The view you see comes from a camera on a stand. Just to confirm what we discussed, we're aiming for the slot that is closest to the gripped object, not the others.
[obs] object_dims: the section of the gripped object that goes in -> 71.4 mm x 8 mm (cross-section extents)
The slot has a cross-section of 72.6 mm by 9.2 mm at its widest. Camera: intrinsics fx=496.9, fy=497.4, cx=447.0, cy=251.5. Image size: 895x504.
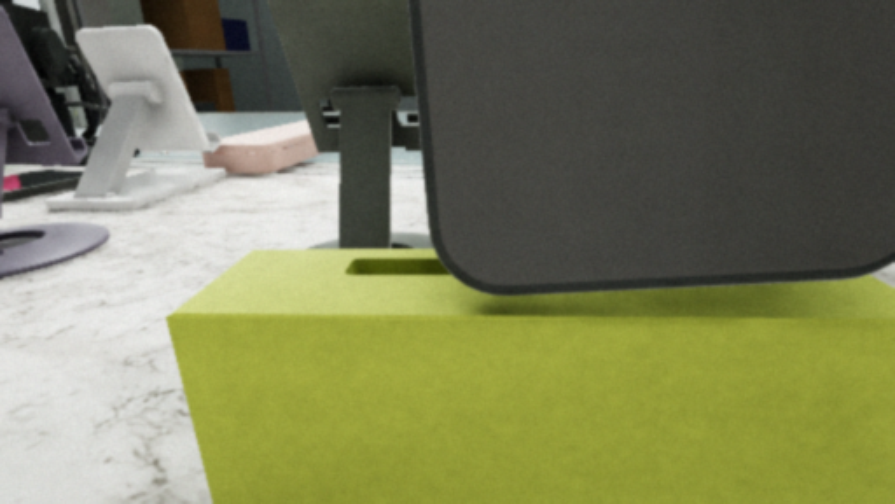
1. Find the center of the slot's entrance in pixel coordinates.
(527, 266)

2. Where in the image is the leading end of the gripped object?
(660, 285)

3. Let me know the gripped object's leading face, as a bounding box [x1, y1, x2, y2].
[472, 269, 886, 300]

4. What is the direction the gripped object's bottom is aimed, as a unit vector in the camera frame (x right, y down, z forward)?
[0.08, 0.98, 0.17]

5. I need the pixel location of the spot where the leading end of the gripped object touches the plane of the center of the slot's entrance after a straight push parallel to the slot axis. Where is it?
(657, 310)

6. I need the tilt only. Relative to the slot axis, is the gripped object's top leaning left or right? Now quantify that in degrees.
Left, 6 deg

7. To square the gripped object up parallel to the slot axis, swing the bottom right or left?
Left

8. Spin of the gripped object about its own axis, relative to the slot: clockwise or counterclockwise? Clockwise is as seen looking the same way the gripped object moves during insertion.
Clockwise

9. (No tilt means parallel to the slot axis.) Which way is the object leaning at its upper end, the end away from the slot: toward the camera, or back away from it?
Back away from it

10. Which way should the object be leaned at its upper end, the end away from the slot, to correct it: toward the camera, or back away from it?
Toward the camera

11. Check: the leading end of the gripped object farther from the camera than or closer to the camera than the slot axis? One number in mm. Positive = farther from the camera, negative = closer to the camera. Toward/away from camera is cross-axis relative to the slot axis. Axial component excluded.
-14.7
